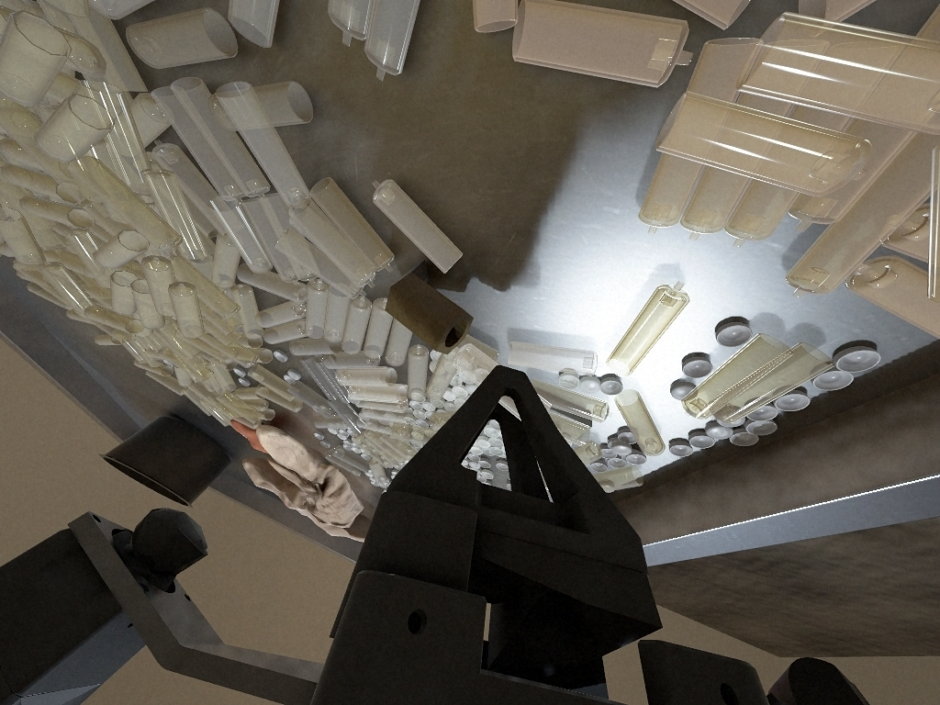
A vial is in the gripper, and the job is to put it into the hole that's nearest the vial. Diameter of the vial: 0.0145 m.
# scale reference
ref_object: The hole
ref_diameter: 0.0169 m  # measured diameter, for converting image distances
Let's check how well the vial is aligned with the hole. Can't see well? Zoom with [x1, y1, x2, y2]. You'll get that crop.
[400, 290, 500, 390]
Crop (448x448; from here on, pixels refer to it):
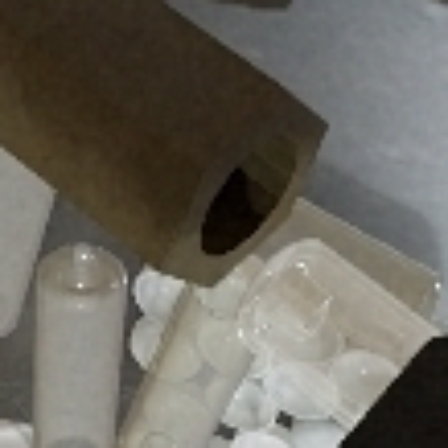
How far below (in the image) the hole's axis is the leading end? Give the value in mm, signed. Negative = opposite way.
6.4
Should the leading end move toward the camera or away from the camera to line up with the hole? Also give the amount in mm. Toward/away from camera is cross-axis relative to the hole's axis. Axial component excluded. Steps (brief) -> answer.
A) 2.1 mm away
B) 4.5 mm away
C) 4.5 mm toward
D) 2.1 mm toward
Leading end at (242, 262), hole at (250, 197)
Gap along the axis ≈ 4.9 mm
Pushed straight in, it lands at (210, 237)
Its miss has a component of 7.0 px toward the camera
Scale that way ≈ 3.41 px/mm
Offset = 7.0 / 3.41 = 2.1 mm
=> A
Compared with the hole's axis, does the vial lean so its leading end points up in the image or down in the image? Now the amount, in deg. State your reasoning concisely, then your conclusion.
Leading end at (242, 262)
20 mm back along its center line: (377, 368)
If it were straight, that would be at (378, 367)
The difference has a component of 1.1 px down in the image
At about 9.23 px/mm, that's 1.1 / 9.23 = 0.1 mm
Its back end leans asin(0.1 / 20) = 0° that way
=> 0 degrees
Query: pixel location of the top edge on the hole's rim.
(294, 139)
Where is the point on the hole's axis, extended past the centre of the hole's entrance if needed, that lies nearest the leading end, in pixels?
(281, 221)
